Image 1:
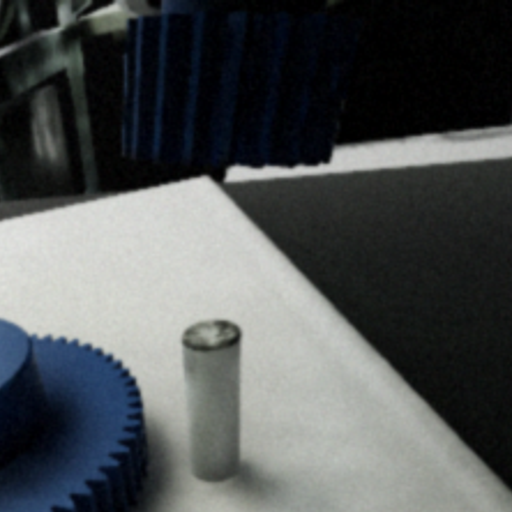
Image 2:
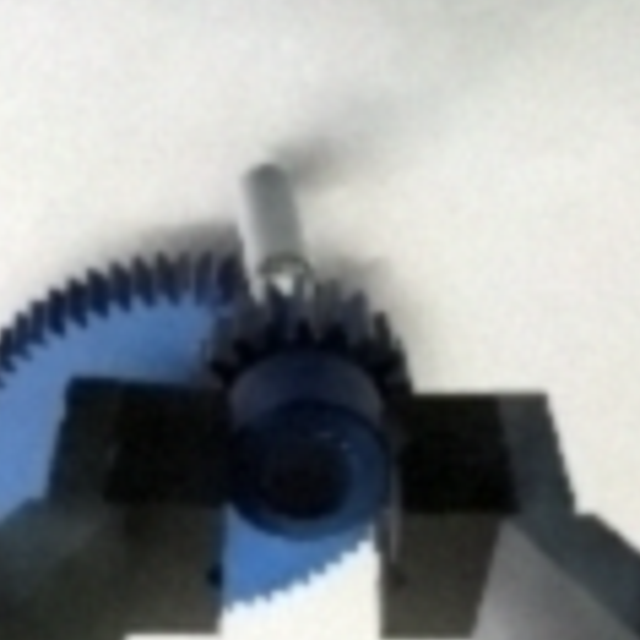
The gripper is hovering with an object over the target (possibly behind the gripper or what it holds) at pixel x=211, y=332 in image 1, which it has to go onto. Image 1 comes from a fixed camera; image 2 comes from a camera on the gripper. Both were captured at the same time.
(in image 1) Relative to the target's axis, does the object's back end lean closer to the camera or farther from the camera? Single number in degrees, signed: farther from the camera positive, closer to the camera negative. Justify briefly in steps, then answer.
If it were straight, the object would be seen about 77° from end-on
It's seen about 85° from end-on
Its back end leans 85 - 77 = 8° farther from the camera, so its leading end points closer to the camera
Final answer: 8

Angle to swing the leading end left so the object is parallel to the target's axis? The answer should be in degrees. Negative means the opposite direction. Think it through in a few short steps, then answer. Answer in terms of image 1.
Leading end at [224, 156]
10 mm back along its center line: [240, 28]
If it were straight, that would be at [223, 30]
The difference has a component of 17.8 px right
At about 11.11 px/mm, that's 17.8 / 11.11 = 1.6 mm
Its back end leans asin(1.6 / 10) = 9° that way, so its leading end points left
Final answer: -9
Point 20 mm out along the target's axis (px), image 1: [206, 149]
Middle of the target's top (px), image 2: [283, 284]
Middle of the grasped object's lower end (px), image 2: [300, 370]
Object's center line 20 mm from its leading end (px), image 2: [306, 471]
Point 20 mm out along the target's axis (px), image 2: [304, 392]
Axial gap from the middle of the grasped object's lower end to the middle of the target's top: 18.9 mm
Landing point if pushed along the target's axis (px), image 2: [280, 269]
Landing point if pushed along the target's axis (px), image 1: [225, 327]
